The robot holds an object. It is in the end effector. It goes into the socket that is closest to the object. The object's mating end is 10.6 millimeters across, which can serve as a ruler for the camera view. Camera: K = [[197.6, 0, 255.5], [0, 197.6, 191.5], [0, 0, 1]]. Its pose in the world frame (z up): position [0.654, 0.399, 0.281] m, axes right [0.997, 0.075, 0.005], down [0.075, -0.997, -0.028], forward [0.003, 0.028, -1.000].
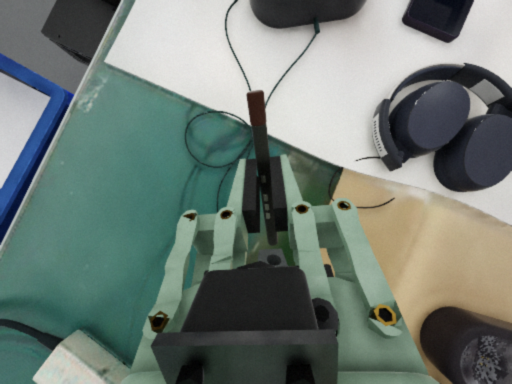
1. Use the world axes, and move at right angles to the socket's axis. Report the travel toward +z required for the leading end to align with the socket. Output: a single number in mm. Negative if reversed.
0
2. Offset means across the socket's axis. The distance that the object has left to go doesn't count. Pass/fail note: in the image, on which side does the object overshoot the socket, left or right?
Left
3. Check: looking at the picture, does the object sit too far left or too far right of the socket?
Too far left
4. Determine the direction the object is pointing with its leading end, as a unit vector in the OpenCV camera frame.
[0.13, 0.83, 0.55]
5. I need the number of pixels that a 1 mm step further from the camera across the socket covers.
0.7
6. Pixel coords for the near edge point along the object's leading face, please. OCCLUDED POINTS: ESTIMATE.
(272, 246)
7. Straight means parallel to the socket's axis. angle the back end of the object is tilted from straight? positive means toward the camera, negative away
+9°
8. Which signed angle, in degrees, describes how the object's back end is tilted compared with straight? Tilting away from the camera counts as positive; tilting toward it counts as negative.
-9°
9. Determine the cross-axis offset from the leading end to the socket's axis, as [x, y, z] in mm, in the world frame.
[3.5, 0.0, 0.0]
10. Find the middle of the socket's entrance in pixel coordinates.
(273, 259)
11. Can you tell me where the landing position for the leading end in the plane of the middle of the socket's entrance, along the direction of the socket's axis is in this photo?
(270, 259)
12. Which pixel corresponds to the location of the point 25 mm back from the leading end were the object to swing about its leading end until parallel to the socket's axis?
(275, 221)
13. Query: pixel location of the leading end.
(273, 242)
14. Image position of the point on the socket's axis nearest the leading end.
(276, 242)
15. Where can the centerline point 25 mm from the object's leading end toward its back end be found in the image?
(270, 223)
